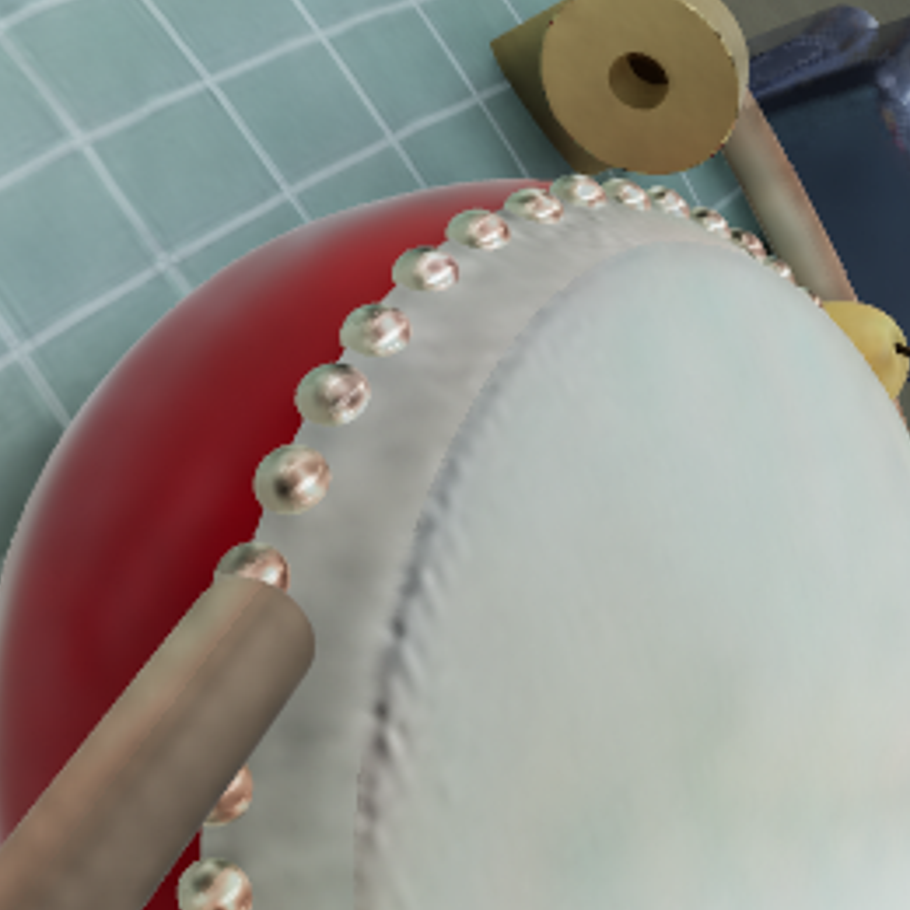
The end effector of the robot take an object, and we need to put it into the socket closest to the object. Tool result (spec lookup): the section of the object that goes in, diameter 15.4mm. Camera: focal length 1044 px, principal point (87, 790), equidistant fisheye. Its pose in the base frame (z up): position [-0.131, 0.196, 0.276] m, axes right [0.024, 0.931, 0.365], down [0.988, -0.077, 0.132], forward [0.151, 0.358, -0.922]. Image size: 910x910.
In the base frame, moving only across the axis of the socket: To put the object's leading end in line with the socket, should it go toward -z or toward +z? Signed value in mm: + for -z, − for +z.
-2.8
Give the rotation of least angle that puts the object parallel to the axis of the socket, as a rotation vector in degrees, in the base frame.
[-2, -2, -1]
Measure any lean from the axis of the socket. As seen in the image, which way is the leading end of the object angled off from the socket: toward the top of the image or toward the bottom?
top
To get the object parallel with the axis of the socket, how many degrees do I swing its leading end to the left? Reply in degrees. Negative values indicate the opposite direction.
1
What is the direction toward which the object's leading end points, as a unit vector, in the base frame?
[-0.66, 0.72, -0.22]
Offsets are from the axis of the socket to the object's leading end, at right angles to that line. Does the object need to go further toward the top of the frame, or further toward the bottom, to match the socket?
Further toward the top
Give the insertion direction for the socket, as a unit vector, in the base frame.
[-0.64, 0.72, -0.27]
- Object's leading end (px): (271, 610)
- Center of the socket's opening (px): (638, 81)
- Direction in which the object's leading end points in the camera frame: [0.57, -0.74, 0.36]
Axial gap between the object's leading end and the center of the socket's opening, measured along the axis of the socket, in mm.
Unclear from this far: about 235 to 269 mm. A closer look would help.
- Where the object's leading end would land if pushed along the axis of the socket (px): (636, 95)
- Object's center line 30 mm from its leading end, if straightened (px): (137, 795)
